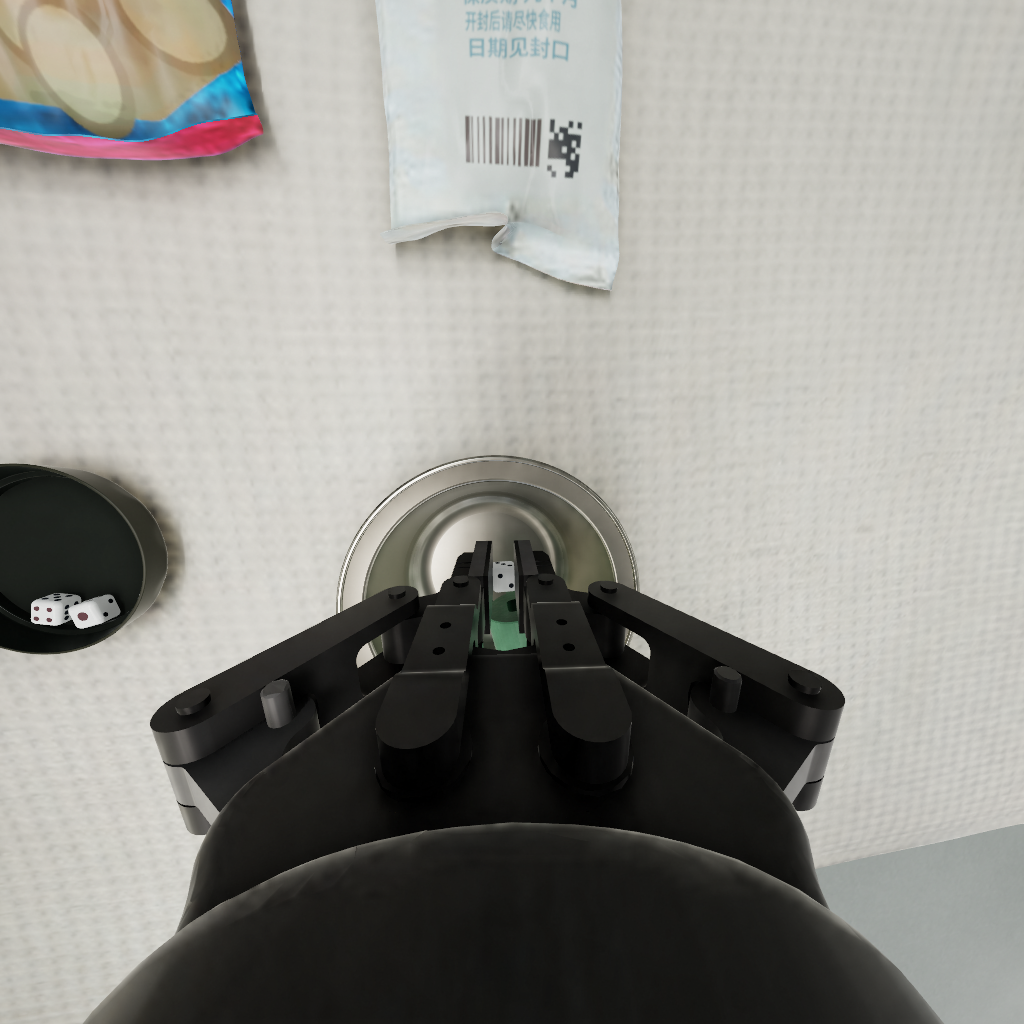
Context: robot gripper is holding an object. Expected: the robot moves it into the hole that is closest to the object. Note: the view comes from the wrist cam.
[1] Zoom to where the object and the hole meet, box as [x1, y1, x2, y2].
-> [450, 540, 550, 640]
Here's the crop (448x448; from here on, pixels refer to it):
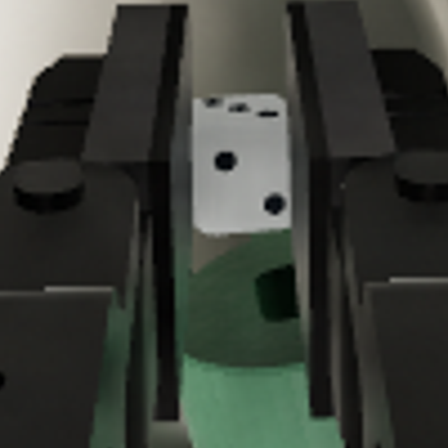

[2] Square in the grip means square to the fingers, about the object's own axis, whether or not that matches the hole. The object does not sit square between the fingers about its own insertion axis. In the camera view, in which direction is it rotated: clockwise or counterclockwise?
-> Counterclockwise

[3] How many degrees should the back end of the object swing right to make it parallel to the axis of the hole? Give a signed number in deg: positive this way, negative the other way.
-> -13

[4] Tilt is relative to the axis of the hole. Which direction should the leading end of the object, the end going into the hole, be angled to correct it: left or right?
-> right

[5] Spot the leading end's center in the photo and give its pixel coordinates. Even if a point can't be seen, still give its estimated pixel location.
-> (242, 216)

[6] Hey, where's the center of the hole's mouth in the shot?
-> (316, 283)

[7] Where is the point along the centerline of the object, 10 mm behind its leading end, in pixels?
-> (240, 120)

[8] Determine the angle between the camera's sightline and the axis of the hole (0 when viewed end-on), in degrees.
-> 65°

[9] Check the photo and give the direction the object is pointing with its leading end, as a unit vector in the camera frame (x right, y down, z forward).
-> [0.02, 0.98, 0.18]

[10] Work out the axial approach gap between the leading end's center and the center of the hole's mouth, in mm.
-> 9.5 mm

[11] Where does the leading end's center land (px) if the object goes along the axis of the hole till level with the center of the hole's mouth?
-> (265, 302)

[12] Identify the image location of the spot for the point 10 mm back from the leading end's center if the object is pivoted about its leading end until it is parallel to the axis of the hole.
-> (217, 123)
